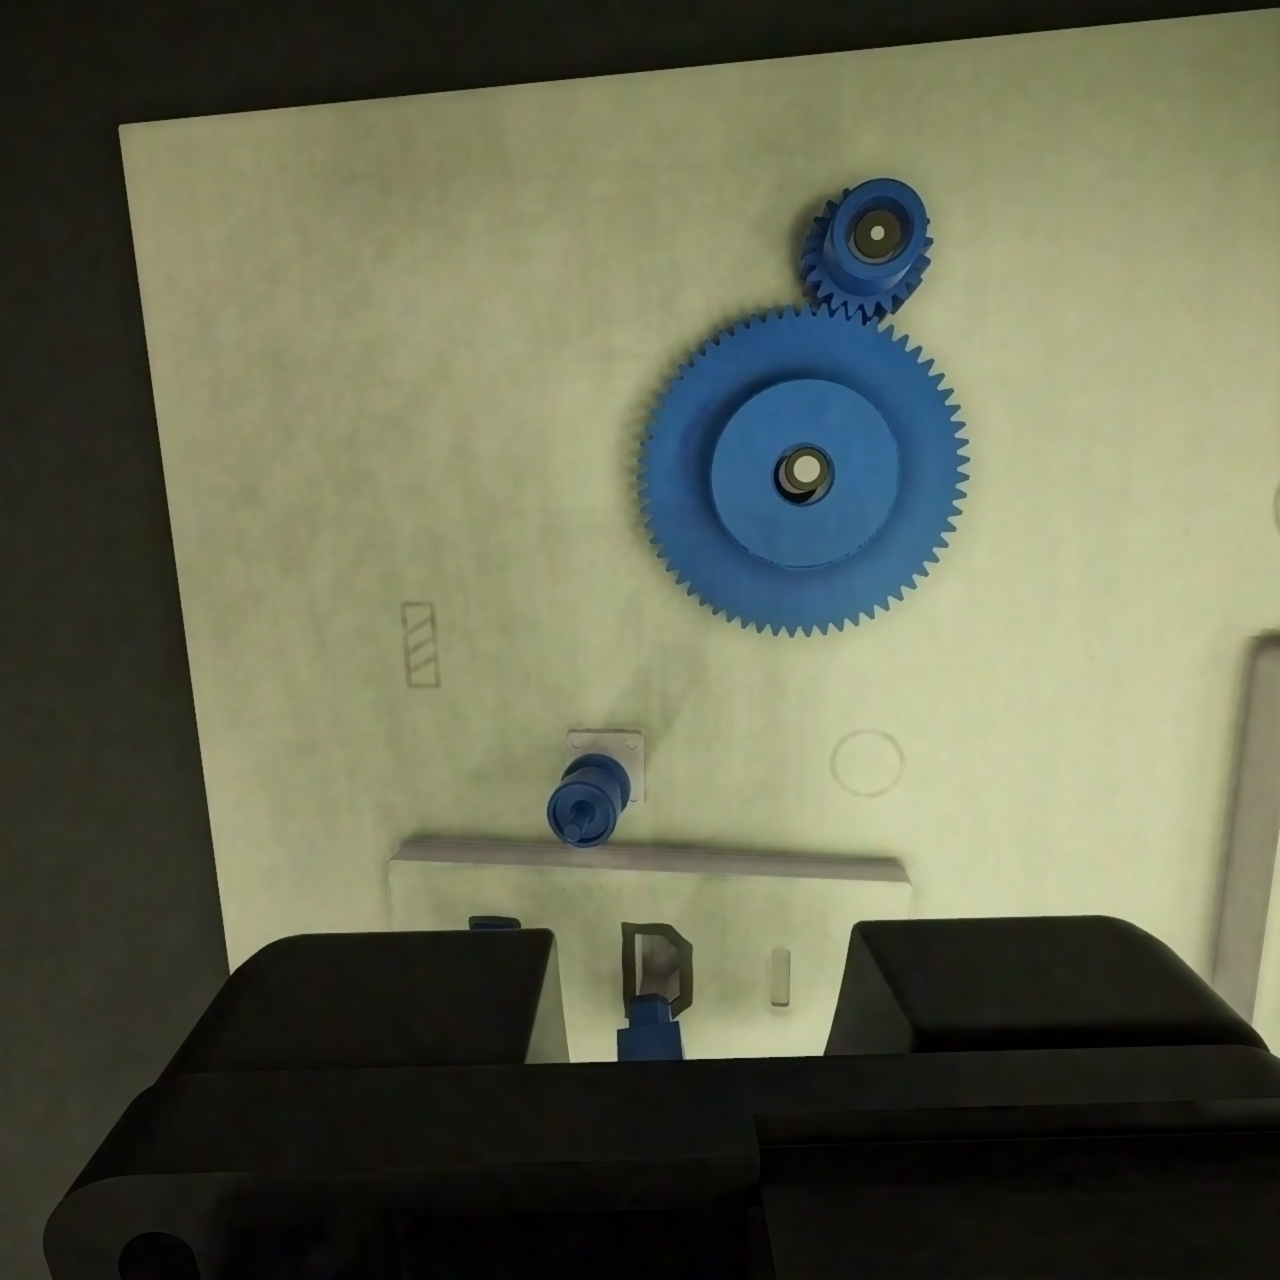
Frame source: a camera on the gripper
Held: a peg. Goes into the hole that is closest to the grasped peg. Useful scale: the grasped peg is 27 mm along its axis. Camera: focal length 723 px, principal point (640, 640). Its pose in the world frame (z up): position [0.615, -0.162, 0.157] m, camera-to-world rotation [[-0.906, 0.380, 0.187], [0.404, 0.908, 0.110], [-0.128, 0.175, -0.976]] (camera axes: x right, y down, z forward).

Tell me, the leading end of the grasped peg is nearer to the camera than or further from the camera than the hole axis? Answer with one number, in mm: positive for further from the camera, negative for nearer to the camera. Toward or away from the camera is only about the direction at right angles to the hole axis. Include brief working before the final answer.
Leading end at (654, 1024), hole at (657, 973)
Gap along the axis ≈ 9.4 mm
Pushed straight in, it lands at (658, 995)
Its miss has a component of 22.1 px further from the camera
Scale that way ≈ 3.97 px/mm
Offset = 22.1 / 3.97 = 5.6 mm
=> 5.6
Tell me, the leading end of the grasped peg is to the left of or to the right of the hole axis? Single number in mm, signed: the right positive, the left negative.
1.1
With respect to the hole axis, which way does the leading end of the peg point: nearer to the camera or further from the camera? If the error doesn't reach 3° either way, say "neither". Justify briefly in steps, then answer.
Leading end at (654, 1024)
10 mm back along its center line: (656, 1065)
If it were straight, that would be at (648, 1059)
The difference has a component of 4.2 px further from the camera
At about 4.37 px/mm, that's 4.2 / 4.37 = 1.0 mm
Its tail end leans asin(1.0 / 10) = 6° that way, so its leading end points nearer to the camera
=> Nearer
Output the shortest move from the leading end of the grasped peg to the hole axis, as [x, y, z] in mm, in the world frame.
[-2.0, -5.3, 0.0]
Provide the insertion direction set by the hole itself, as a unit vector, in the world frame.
[0.00, 0.00, -1.00]
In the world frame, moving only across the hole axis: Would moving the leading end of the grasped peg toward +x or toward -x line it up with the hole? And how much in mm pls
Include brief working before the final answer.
Move to the right ≈ -1.1 mm, along [-0.85, 0.53, 0.00]
Move further from the camera ≈ -5.6 mm, along [0.53, 0.85, 0.00]
x: -1.1 × -0.85 + -5.6 × 0.53 = -2.0 mm
=> -x, 2.0 mm
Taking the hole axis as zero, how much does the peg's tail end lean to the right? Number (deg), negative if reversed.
10
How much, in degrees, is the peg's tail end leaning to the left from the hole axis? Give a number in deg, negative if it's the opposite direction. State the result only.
-10
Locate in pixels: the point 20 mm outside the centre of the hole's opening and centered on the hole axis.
(646, 1036)
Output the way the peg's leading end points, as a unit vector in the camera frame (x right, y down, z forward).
[-0.03, -0.29, 0.96]
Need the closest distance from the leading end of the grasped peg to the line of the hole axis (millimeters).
5.7 mm
